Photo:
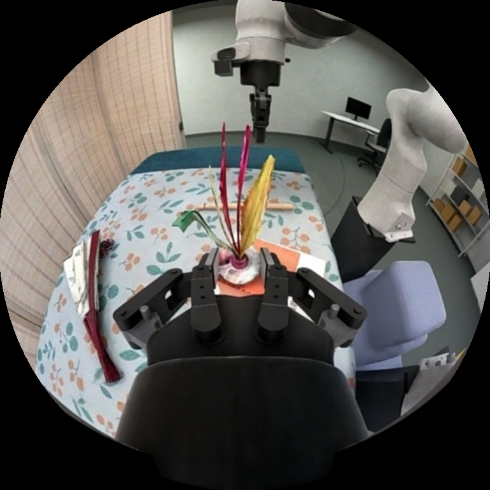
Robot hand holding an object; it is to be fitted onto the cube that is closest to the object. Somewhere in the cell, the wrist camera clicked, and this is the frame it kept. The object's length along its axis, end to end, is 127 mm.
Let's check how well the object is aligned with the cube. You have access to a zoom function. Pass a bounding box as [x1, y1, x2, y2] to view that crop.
[70, 90, 350, 370]
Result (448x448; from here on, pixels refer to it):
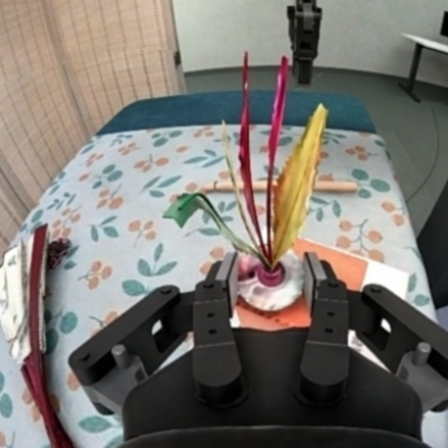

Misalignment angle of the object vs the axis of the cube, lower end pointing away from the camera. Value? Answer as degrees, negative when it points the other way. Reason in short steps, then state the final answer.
If it were straight, the object would be seen about 31° from end-on
It's seen about 21° from end-on
Its back end leans 31 - 21 = 10° nearer to the camera, so its lower end points further from the camera
Answer: 10

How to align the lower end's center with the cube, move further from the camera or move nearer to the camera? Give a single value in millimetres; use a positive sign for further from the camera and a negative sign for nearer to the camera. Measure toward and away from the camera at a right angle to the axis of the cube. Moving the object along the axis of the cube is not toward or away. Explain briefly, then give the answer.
Lower end at [272, 280], cube at [305, 281]
Gap along the axis ≈ 10.2 mm
Pushed straight on, it lands at [273, 288]
Its miss has a component of 9.3 px nearer to the camera
Scale that way ≈ 1.33 px/mm
Offset = 9.3 / 1.33 = 7.0 mm
Answer: 7.0

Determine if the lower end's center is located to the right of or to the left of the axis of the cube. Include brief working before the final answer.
Lower end at [272, 280], cube at [305, 281]
Gap along the axis ≈ 10.2 mm
Pushed straight on, it lands at [273, 288]
Its miss has a component of 32.3 px to the left
Scale that way ≈ 1.54 px/mm
Offset = 32.3 / 1.54 = 21.0 mm
Answer: left

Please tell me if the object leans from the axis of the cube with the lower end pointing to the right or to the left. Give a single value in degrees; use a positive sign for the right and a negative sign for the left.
-2

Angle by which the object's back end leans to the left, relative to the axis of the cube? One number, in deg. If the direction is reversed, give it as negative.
-2

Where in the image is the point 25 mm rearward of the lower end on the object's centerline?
[272, 264]

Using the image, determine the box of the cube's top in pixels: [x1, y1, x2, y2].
[231, 228, 369, 347]

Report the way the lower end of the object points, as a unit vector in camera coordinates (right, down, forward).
[-0.02, 0.46, 0.89]

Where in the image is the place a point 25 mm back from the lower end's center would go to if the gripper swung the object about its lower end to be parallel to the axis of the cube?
[271, 257]
